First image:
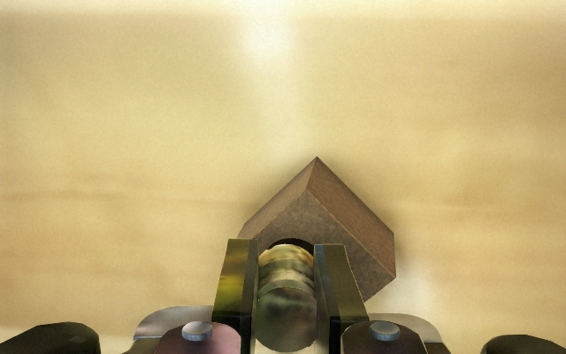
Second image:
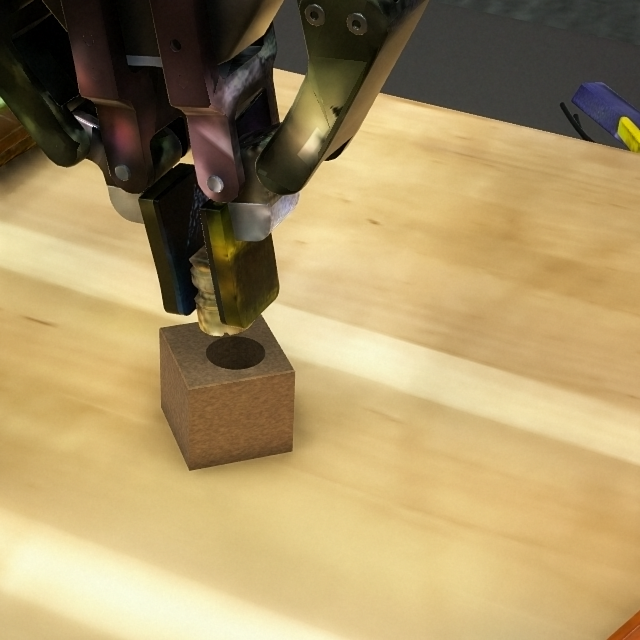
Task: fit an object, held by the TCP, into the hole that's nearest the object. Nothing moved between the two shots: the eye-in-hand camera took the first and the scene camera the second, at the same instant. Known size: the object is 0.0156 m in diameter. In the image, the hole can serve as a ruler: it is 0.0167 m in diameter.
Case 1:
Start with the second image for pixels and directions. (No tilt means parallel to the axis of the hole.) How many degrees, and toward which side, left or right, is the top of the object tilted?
9.0 degrees, left

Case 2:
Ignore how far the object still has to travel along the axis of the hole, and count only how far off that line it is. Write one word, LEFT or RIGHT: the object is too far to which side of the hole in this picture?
LEFT

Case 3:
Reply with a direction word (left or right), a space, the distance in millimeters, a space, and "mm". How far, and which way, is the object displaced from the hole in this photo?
left 2.3 mm

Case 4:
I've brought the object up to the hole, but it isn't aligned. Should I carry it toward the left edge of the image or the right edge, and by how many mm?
The right edge, 2.3 mm

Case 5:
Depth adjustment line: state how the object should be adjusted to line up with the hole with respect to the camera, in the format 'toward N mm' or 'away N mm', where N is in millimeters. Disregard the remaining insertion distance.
away 4.5 mm

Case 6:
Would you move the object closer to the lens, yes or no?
No

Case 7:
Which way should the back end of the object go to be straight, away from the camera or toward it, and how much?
Toward the camera, 2.9 degrees.
